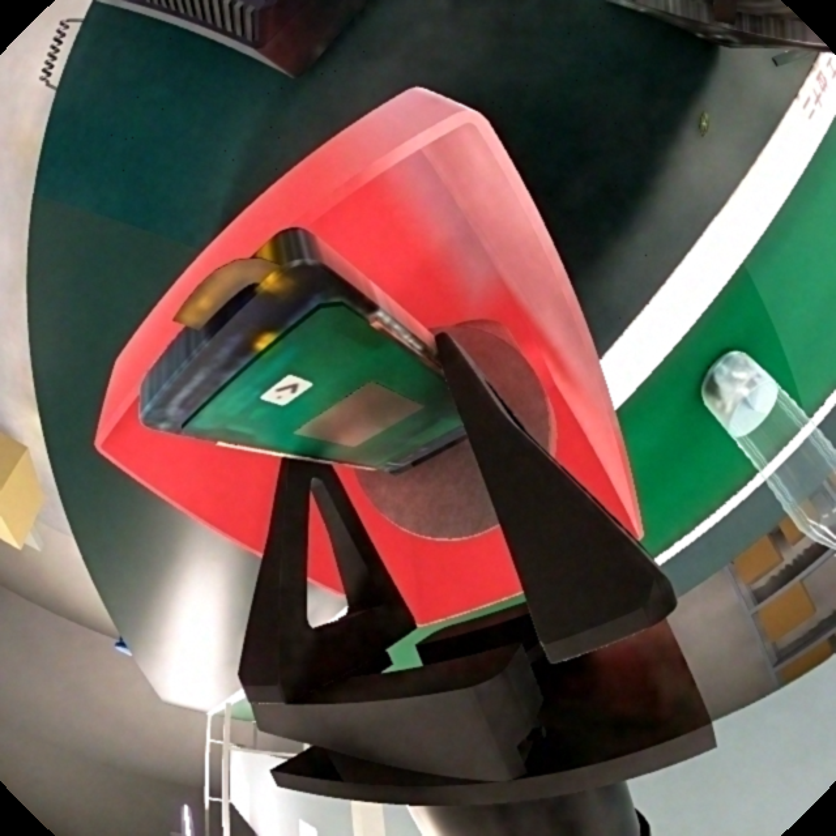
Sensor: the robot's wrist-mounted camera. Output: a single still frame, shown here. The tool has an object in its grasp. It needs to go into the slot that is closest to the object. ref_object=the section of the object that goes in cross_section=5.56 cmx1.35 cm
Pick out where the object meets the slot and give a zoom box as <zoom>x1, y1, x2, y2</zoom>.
<zoom>160, 140, 670, 650</zoom>
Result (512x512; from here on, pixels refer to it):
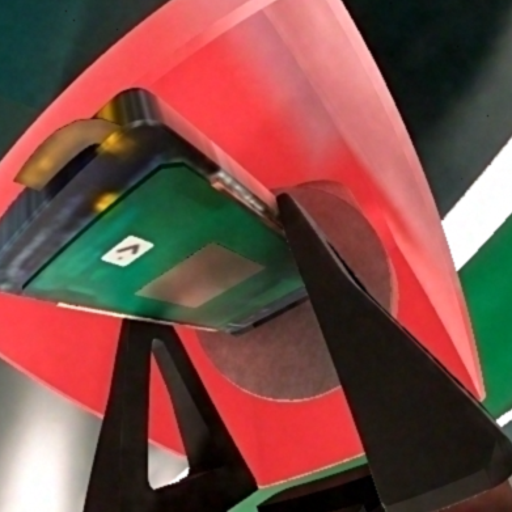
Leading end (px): x=282, y=293
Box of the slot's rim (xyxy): [218, 239, 351, 339]
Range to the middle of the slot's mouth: 16.4 cm
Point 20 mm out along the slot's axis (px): x=262, y=287
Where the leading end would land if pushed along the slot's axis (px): x=287, y=294
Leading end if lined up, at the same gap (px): x=275, y=290
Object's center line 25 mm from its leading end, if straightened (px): x=257, y=288

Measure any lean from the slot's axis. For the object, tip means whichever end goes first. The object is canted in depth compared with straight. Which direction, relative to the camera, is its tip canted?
Toward the camera

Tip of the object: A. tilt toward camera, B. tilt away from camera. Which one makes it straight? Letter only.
B

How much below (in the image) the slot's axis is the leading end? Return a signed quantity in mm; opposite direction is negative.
0.7

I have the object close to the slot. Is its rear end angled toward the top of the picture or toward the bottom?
Top

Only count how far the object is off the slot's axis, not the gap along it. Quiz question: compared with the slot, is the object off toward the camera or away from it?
Toward it
